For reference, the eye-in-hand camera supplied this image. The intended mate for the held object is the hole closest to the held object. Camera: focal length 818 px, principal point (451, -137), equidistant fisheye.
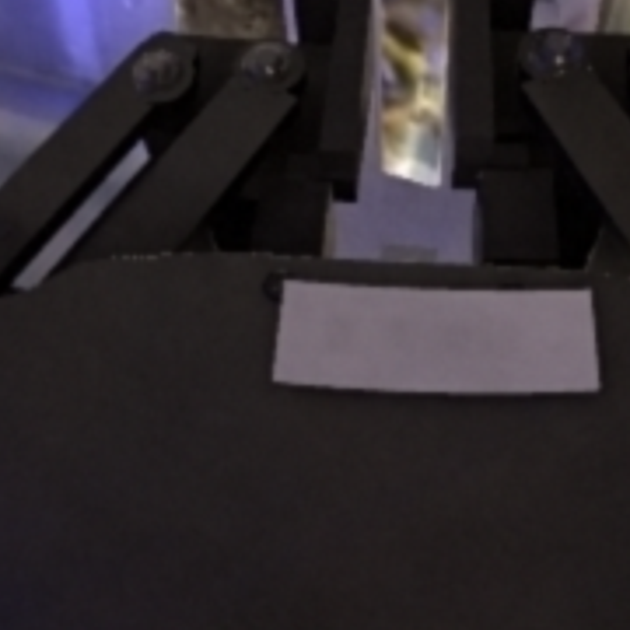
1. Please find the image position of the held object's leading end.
(411, 177)
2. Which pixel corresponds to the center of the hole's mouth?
(407, 252)
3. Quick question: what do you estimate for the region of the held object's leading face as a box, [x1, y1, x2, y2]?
[383, 166, 439, 187]
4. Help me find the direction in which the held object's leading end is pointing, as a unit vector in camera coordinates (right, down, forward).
[-0.04, 0.89, 0.46]
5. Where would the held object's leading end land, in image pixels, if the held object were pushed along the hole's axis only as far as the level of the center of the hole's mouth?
(416, 280)
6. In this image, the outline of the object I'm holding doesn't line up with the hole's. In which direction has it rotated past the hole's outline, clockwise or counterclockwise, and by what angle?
Clockwise, 14.1°.
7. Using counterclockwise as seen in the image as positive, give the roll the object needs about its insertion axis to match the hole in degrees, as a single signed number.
14.1
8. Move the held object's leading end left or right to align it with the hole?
Left
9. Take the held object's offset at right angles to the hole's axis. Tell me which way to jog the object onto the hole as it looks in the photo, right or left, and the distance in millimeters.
Left, 1.3 millimeters
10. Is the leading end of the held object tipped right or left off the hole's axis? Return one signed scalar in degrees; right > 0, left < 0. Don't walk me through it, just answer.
-2.3
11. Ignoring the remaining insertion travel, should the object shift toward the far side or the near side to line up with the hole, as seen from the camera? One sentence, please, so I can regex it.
It should shift toward the far side.
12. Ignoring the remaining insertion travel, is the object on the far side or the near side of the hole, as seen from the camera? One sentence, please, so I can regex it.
It is on the near side.
